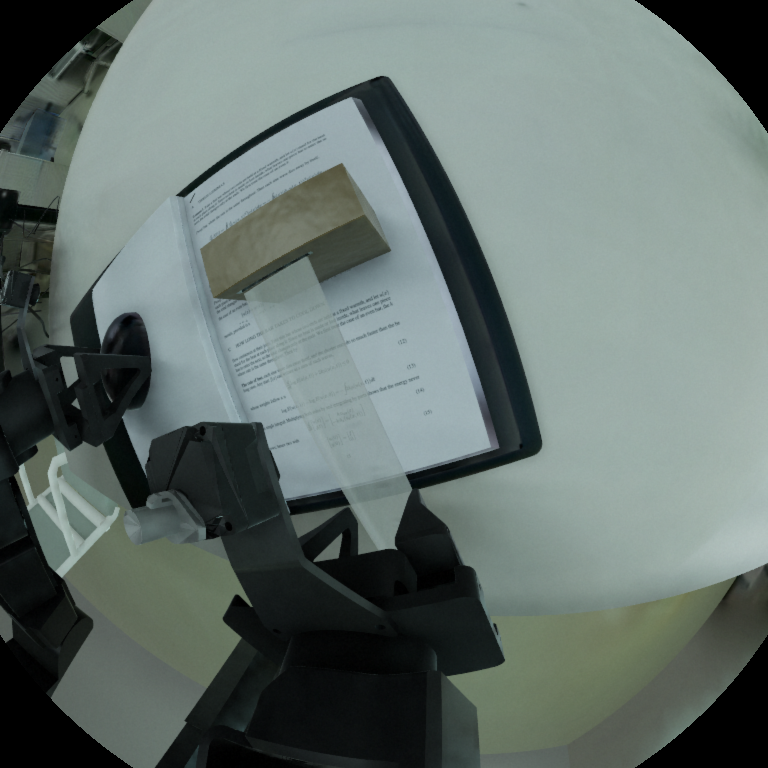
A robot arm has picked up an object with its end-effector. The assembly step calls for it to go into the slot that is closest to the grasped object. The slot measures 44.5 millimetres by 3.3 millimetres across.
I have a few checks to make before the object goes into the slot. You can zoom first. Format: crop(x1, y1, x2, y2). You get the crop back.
crop(40, 130, 480, 570)
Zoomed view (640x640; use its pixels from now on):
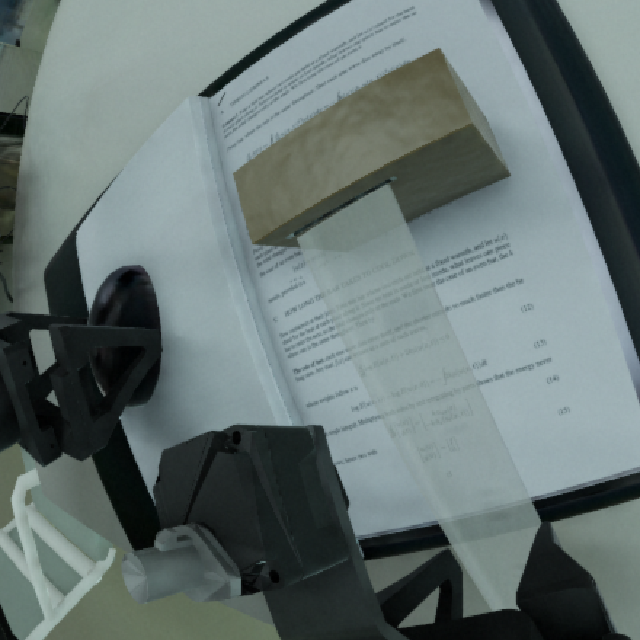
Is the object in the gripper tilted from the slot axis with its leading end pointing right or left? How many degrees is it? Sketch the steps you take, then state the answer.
Leading end at (339, 211)
50 mm back along its center line: (395, 337)
If it were straight, that would be at (387, 341)
The difference has a component of 9.5 px right
At about 2.81 px/mm, that's 9.5 / 2.81 = 3.4 mm
Its tail end leans asin(3.4 / 50) = 4° that way, so its leading end points left
Answer: left, 4 deg
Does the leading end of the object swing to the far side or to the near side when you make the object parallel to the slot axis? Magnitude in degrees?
far side, 7 deg
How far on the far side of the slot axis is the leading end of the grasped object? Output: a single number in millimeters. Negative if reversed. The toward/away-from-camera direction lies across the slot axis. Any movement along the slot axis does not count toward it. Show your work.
Leading end at (339, 211), slot at (338, 208)
Gap along the axis ≈ 1.5 mm
Pushed straight in, it lands at (338, 208)
Its miss has a component of 0.2 px to the far side
Scale that way ≈ 0.91 px/mm
Offset = 0.2 / 0.91 = 0.2 mm
Answer: +0.2
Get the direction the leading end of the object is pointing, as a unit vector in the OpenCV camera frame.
[-0.39, -0.89, -0.25]
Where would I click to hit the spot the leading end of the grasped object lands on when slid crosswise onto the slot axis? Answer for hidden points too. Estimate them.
(339, 212)
